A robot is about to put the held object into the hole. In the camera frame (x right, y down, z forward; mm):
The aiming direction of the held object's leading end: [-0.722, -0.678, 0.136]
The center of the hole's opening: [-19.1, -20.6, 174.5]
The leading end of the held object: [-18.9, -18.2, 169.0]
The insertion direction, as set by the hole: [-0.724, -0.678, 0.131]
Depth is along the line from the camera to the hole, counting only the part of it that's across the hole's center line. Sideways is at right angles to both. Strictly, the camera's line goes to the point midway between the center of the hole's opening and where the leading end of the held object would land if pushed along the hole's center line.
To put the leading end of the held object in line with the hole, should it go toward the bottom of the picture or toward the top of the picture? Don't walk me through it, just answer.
up
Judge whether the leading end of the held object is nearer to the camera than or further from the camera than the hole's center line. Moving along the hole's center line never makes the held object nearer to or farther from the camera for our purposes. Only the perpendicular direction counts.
nearer
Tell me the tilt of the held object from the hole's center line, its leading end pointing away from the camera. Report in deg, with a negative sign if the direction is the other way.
0
